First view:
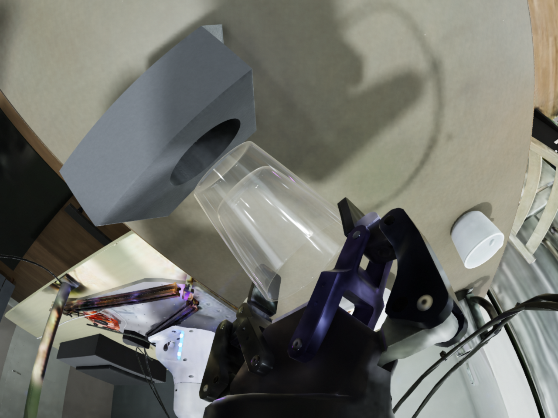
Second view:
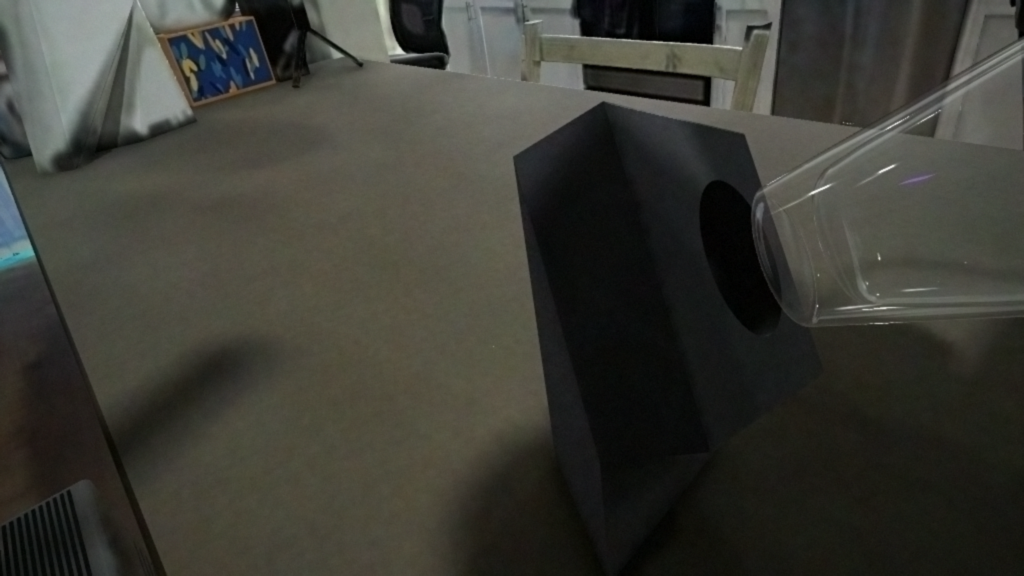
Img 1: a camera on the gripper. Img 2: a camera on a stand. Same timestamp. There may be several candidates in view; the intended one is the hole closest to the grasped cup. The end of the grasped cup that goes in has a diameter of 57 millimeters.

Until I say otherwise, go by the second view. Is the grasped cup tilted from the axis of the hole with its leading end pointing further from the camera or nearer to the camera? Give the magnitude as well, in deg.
1° further

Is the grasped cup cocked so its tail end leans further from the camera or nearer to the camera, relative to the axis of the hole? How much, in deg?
1° nearer
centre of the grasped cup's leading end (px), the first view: (222, 167)
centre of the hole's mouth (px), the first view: (206, 153)
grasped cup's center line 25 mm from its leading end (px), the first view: (248, 196)
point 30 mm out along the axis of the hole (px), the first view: (238, 187)
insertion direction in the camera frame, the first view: [-0.69, -0.72, -0.06]
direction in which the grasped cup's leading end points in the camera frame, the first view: [-0.68, -0.73, -0.07]
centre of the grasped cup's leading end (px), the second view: (785, 255)
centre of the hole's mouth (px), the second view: (743, 256)
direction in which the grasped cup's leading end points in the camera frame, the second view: [-0.68, 0.26, 0.69]
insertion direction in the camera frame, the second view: [-0.68, 0.27, 0.68]
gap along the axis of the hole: 13.4 mm
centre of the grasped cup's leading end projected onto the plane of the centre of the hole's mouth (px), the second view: (748, 267)
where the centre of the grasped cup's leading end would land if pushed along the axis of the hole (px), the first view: (208, 153)

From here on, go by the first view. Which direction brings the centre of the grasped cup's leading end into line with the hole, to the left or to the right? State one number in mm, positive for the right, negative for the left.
-1.0

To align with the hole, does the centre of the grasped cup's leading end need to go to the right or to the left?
left
